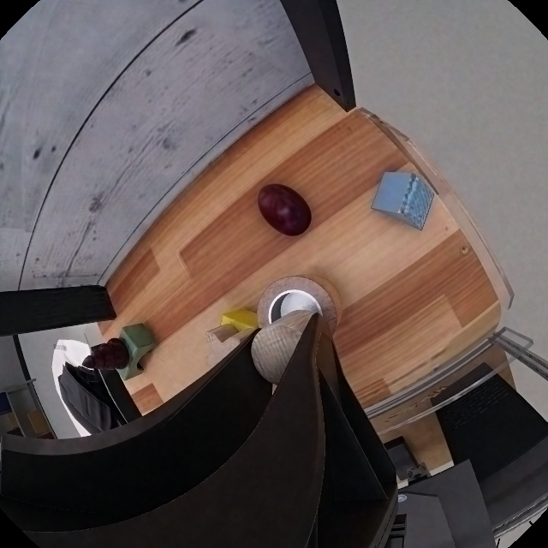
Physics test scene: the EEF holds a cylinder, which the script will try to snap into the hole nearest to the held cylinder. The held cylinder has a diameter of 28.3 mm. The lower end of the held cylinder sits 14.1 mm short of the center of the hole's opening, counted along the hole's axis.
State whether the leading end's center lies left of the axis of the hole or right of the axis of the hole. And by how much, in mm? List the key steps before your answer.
Leading end at [303, 336], hole at [294, 317]
Gap along the axis ≈ 14.1 mm
Pushed straight in, it lands at [309, 329]
Its miss has a component of 14.7 px right
Scale that way ≈ 1.7 px/mm
Offset = 14.7 / 1.7 = 8.6 mm
So: 8.6 mm right
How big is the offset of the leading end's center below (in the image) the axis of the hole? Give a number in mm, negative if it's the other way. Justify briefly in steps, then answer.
Leading end at [303, 336], hole at [294, 317]
Gap along the axis ≈ 14.1 mm
Pushed straight in, it lands at [309, 329]
Its miss has a component of 10.5 px down in the image
Scale that way ≈ 1.7 px/mm
Offset = 10.5 / 1.7 = 6.2 mm
So: 6.2
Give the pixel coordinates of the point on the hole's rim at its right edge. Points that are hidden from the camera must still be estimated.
[320, 319]
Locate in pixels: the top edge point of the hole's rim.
[295, 292]
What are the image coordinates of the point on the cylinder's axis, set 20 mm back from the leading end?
[289, 349]
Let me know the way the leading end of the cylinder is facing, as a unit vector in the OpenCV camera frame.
[0.41, -0.07, 0.91]
